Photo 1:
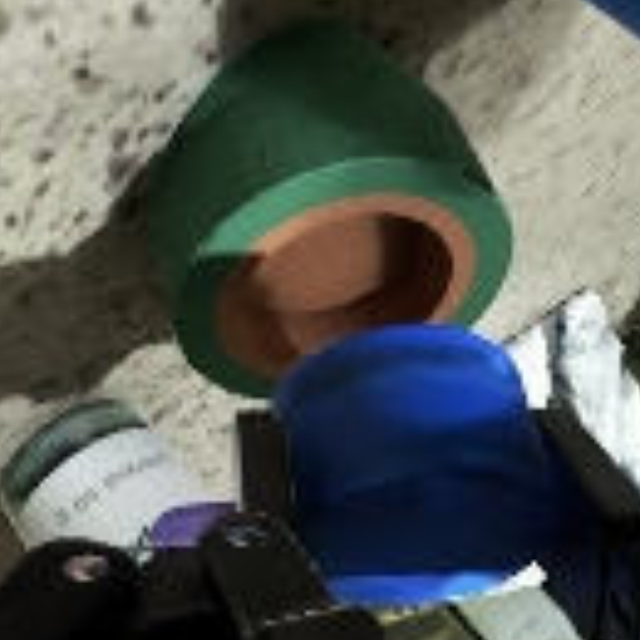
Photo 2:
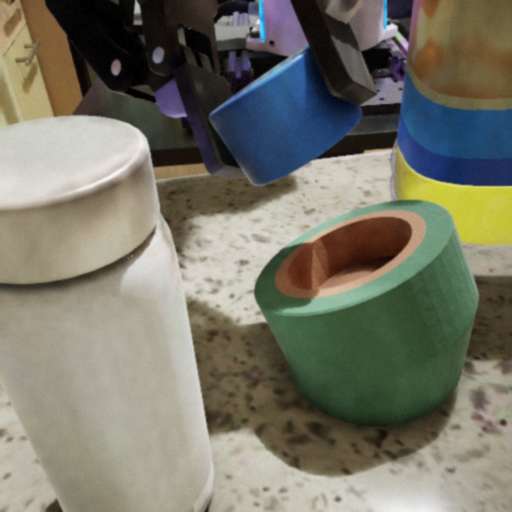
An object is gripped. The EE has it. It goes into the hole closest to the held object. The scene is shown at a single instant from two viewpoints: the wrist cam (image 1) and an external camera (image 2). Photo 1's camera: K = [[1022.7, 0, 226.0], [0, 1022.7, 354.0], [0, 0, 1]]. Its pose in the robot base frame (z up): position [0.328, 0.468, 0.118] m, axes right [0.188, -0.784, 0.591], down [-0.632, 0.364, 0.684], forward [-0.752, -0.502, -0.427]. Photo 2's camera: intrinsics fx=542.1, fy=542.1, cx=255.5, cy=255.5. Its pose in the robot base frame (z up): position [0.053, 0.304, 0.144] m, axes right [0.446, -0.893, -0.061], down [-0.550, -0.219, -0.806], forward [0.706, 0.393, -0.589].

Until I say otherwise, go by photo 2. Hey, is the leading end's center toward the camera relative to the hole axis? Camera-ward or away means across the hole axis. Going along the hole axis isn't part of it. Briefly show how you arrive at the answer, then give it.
Photo 2: leading end at (307, 150), hole at (347, 250)
Photo 1: leading end at (392, 402), hole at (345, 296)
Let g be the gap along the axis, d the offset away from photo 2's camera, and s the offset to the right in photo 2
s ≈ 1.2 mm
In photo 2 it looks 34.8 mm out along the axis: 0.91 g + 0.41 d = 34.8
In photo 1 it looks 18.9 mm out along the axis: 0.78 g - 0.63 d - 0.01 s = 18.9
Solving: g = 33.2 mm, d = 11.1 mm
Final answer: No

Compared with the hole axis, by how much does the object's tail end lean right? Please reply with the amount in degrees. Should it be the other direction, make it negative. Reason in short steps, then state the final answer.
Leading end at (307, 150)
20 mm back along its center line: (273, 96)
If it were straight, that would be at (281, 91)
The difference has a component of 9.2 px left
At about 3.27 px/mm, that's 9.2 / 3.27 = 2.8 mm
Its tail end leans asin(2.8 / 20) = 8° that way, so its leading end points right
Final answer: -8

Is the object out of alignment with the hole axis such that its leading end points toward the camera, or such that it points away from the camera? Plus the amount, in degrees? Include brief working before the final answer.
If it were straight, the object would be seen about 77° from end-on
It's seen about 79° from end-on
Its tail end leans 79 - 77 = 2° away from the camera, so its leading end points toward the camera
Final answer: 2° toward
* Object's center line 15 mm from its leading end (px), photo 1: (407, 480)
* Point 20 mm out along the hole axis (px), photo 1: (375, 377)
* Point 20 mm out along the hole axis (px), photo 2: (323, 197)
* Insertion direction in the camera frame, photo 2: [0.43, 0.83, 0.35]
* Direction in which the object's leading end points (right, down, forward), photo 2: [0.55, 0.78, 0.29]
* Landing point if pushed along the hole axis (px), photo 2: (345, 237)
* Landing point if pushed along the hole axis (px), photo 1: (337, 259)

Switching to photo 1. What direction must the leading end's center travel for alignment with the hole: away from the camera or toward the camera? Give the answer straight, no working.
Away
